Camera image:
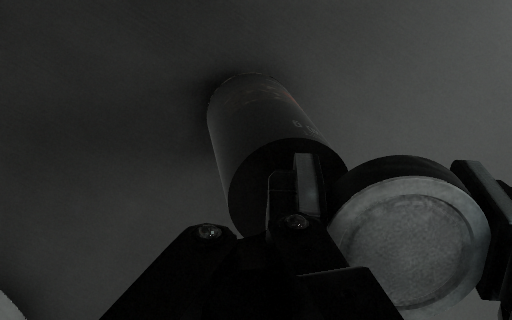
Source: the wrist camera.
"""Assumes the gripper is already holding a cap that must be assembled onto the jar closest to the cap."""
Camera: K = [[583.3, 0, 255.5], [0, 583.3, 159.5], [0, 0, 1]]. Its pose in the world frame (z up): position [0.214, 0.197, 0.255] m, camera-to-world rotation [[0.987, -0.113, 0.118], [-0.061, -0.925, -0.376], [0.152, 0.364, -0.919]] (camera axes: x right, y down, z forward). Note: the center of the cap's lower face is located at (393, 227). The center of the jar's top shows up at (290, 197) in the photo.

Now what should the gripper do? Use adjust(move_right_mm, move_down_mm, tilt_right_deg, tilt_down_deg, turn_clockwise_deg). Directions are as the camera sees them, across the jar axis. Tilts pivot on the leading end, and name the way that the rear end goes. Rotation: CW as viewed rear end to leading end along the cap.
adjust(-18.4, 8.3, 8, -2, 0)

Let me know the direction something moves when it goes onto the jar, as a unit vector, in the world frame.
[0.00, 0.00, -1.00]

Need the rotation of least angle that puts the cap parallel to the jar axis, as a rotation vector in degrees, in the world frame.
[-2, 9, 0]

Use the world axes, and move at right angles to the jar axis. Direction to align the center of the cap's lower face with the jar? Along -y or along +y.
-y

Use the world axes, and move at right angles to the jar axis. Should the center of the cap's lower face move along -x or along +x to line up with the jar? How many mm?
-x, 18.9 mm

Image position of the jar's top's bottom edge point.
(289, 252)

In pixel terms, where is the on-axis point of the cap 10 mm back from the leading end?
(402, 248)

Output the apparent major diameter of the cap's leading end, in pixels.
161 px

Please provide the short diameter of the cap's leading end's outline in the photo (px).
134 px

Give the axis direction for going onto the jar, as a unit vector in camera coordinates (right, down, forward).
[-0.15, -0.36, 0.92]

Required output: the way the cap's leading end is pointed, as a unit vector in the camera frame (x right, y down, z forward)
[-0.01, -0.41, 0.91]

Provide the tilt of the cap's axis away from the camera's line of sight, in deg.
33.2°

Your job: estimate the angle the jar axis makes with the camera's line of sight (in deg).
28.0°

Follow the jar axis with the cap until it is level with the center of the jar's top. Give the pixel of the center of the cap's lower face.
(348, 169)
